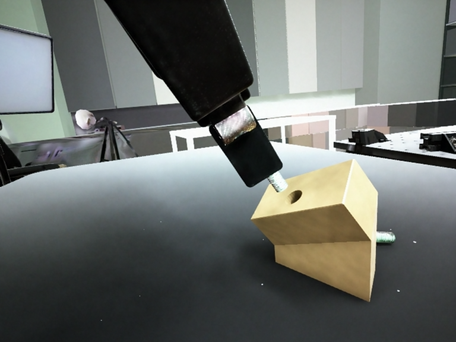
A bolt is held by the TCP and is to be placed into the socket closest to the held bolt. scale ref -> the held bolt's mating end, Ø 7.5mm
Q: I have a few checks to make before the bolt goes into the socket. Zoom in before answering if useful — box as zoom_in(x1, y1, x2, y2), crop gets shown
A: zoom_in(240, 150, 340, 250)
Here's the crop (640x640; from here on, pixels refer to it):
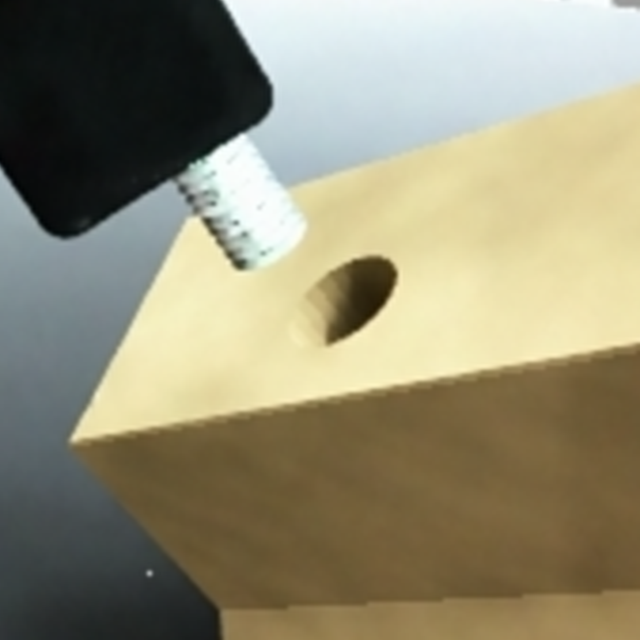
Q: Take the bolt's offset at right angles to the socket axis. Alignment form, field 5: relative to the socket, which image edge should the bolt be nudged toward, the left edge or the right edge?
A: Right edge
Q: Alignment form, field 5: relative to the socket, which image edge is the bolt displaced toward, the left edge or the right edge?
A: Left edge
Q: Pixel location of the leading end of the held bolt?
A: (268, 242)
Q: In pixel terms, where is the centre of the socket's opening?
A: (342, 301)
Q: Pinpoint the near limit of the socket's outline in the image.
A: (364, 327)
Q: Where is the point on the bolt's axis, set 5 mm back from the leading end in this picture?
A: (237, 198)
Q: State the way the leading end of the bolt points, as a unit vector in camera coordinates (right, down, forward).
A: [0.59, 0.77, 0.25]
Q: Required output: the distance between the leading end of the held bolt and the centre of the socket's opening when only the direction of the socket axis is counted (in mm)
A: 10 mm
